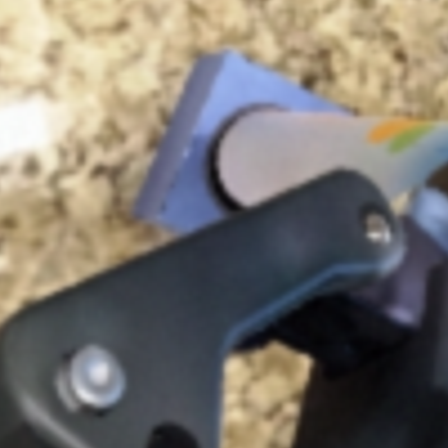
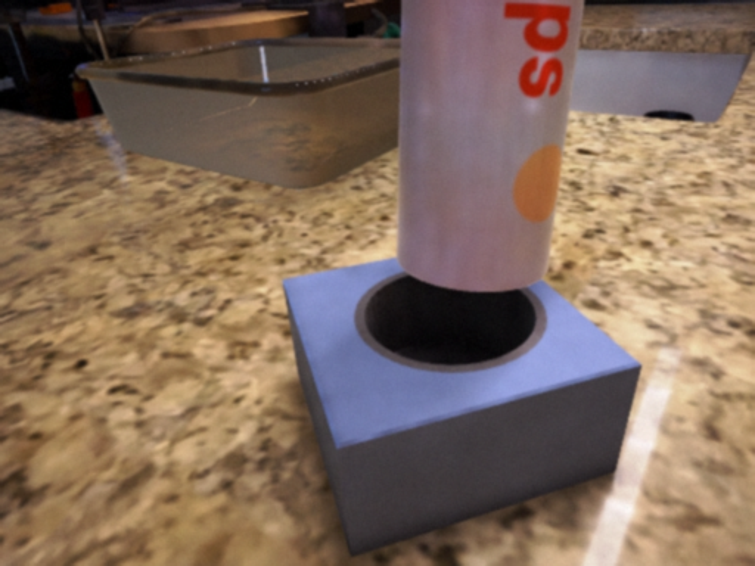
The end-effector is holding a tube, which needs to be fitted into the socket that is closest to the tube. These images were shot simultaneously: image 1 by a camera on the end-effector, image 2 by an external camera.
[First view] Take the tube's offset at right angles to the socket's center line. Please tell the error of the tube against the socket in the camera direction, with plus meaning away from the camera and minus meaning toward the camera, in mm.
-4.6 mm

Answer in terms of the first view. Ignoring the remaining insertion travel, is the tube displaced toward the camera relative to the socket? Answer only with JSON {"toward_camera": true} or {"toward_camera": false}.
{"toward_camera": true}

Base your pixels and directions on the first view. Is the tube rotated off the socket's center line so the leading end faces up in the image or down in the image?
up

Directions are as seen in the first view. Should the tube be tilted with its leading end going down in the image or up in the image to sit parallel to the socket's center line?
down

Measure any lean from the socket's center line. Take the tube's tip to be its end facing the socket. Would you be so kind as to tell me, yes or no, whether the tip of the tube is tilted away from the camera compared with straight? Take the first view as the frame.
Yes

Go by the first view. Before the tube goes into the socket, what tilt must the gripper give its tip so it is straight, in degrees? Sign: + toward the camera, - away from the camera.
+8.7°
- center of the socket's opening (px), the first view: (265,166)
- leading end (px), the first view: (266,160)
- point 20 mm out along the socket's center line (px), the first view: (289,166)
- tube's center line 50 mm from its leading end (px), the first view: (310,169)
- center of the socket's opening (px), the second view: (448,311)
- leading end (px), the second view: (470,265)
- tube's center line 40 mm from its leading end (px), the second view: (487,81)
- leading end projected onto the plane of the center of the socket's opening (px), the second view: (468,307)
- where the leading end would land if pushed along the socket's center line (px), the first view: (253,160)

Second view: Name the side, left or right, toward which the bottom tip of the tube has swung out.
left

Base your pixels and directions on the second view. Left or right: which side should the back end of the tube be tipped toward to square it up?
Left

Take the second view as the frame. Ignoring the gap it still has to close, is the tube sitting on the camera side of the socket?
No
